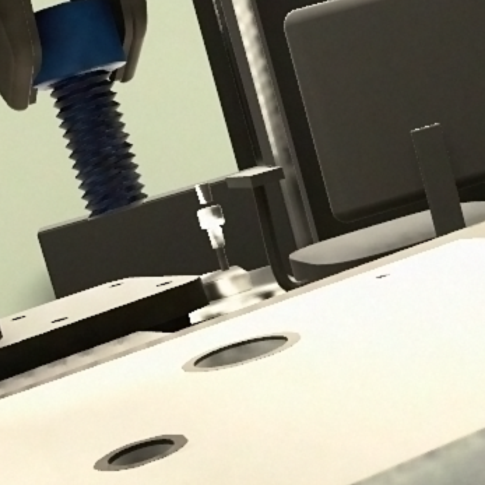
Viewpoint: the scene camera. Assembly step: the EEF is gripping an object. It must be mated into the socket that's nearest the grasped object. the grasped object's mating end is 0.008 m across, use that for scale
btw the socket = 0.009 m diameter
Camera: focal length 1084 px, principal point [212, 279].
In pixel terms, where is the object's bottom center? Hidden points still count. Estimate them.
[119, 210]

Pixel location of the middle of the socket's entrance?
[141, 452]

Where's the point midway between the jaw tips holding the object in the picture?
[85, 68]

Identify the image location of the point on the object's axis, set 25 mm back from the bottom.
[59, 14]

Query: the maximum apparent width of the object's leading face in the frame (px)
65 px

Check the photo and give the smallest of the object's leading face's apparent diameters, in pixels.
2 px

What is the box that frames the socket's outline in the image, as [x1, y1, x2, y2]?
[107, 439, 174, 465]

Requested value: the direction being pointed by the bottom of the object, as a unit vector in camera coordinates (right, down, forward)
[0.28, 0.95, 0.11]

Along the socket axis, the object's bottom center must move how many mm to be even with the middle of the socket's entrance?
31.6 mm

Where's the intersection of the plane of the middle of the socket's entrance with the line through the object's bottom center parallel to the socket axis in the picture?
[187, 447]

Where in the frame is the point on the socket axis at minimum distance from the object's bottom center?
[73, 222]

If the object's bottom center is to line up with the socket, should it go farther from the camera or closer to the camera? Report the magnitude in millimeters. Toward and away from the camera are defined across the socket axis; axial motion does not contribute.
Farther, 4.3 mm

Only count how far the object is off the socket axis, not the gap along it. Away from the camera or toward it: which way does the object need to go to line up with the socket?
away

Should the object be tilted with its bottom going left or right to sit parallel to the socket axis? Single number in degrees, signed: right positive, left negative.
-1

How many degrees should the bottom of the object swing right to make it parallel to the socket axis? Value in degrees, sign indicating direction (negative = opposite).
-1

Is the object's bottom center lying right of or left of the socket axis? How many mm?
Right, 5.9 mm
